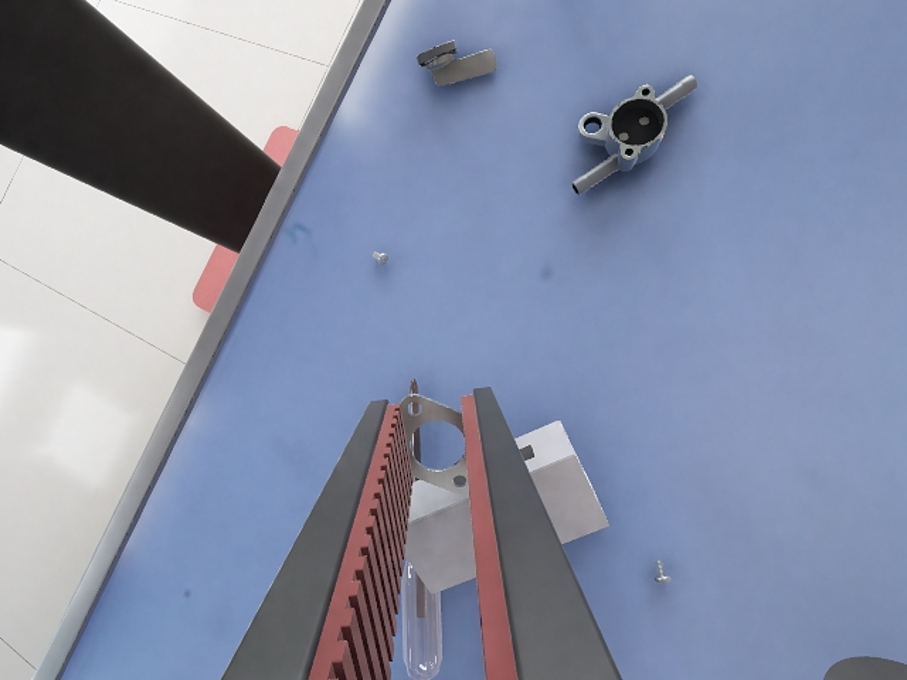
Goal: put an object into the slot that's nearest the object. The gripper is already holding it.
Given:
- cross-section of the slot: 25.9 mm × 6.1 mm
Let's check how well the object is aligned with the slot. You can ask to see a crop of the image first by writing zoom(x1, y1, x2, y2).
zoom(310, 360, 560, 610)
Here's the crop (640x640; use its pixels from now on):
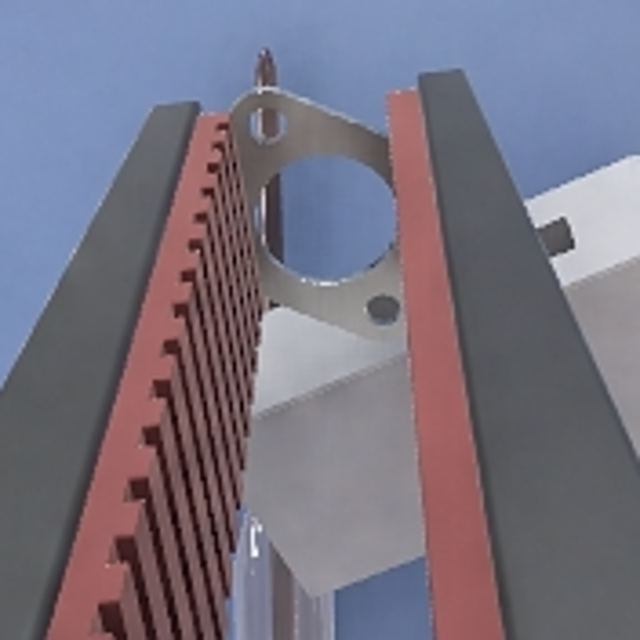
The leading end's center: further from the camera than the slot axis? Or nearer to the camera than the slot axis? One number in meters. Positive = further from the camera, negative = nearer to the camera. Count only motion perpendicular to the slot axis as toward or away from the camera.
-0.007
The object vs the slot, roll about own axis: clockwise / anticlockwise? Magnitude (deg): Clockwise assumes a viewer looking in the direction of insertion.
Anticlockwise, 2.3 degrees
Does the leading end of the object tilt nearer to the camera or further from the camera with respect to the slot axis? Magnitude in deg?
Nearer, 3.4 degrees
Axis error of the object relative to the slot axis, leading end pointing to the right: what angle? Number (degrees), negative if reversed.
1.2
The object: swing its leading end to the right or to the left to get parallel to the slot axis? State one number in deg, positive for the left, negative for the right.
1.2
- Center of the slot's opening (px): (460, 277)
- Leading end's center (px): (400, 335)
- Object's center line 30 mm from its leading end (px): (249, 94)
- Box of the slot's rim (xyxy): [353, 215, 576, 341]
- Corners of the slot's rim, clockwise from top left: (353, 305), (566, 215), (576, 247), (353, 341)
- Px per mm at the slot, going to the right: 9.3
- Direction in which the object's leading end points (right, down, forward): [0.48, 0.84, 0.25]
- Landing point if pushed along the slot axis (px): (413, 356)
